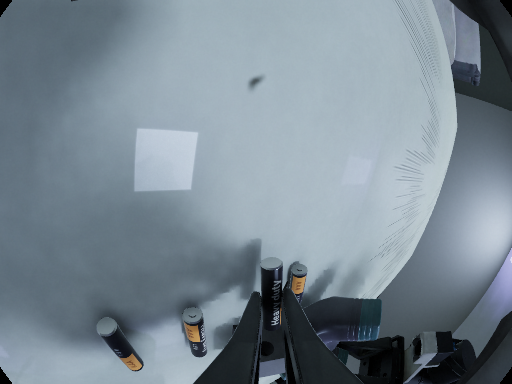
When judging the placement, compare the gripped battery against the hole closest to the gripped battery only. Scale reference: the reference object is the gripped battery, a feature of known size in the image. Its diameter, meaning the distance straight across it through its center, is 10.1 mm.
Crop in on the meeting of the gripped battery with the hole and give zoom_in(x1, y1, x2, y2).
zoom_in(220, 270, 330, 380)
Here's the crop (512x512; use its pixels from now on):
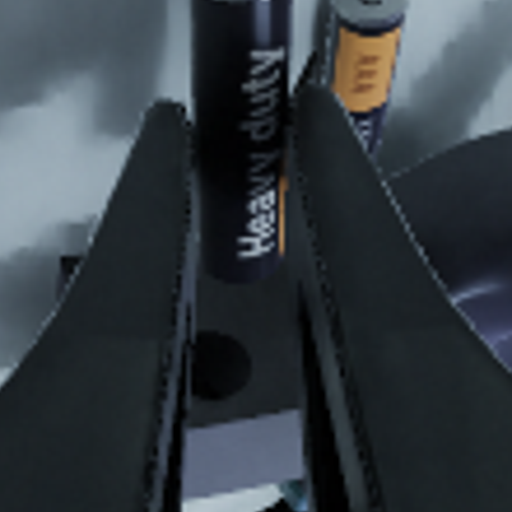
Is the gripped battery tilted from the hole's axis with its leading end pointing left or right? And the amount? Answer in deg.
Right, 11.2 degrees
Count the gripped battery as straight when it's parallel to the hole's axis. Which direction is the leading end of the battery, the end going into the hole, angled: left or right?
right
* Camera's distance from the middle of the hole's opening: 14.0 cm
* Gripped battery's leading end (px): (239,260)
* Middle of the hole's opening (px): (211,365)
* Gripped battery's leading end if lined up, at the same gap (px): (237,296)
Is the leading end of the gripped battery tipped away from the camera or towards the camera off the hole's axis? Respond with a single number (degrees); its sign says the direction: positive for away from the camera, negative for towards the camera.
-3.9
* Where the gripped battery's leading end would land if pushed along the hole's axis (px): (213,332)
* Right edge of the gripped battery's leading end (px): (280,267)
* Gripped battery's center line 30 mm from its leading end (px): (240,78)
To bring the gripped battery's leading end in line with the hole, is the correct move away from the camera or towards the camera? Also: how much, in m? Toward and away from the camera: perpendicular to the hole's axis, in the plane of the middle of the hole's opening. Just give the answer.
Towards, 0.0051 m
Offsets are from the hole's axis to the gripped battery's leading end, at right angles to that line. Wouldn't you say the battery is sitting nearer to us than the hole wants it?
No
